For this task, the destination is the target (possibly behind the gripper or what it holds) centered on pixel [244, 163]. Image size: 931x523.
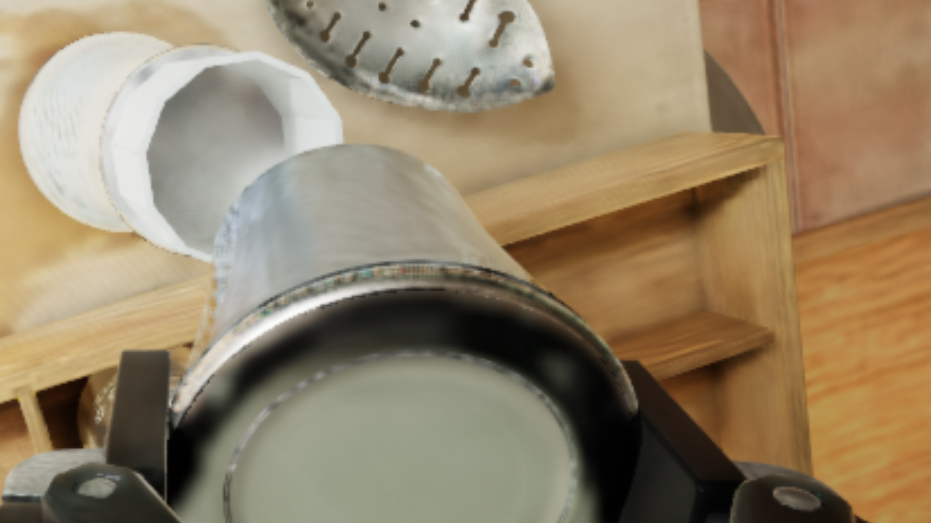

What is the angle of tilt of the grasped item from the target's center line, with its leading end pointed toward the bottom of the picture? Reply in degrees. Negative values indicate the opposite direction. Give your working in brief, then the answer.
Leading end at (342, 267)
50 mm back along its center line: (385, 440)
If it were straight, that would be at (470, 324)
The difference has a component of 140.3 px toward the bottom of the picture
At about 7.2 px/mm, that's 140.3 / 7.2 = 19.5 mm
Its back end leans asin(19.5 / 50) = 23° that way, so its leading end points toward the top of the picture
Answer: -23

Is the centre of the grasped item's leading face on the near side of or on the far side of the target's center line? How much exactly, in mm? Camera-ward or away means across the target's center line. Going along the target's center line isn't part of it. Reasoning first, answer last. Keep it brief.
Leading end at (342, 267), target at (244, 163)
Gap along the axis ≈ 24.2 mm
Pushed straight on, it lands at (300, 248)
Its miss has a component of 81.7 px to the far side
Scale that way ≈ 4.85 px/mm
Offset = 81.7 / 4.85 = 16.8 mm
Answer: far side, 16.8 mm

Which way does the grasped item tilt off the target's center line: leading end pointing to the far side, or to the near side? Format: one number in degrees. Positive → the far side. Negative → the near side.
+4

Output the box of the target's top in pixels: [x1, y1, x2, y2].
[140, 52, 346, 269]

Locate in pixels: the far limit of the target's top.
(339, 198)

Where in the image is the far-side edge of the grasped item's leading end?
(457, 311)

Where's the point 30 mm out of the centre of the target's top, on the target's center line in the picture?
(291, 175)

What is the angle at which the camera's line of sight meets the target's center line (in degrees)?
16°
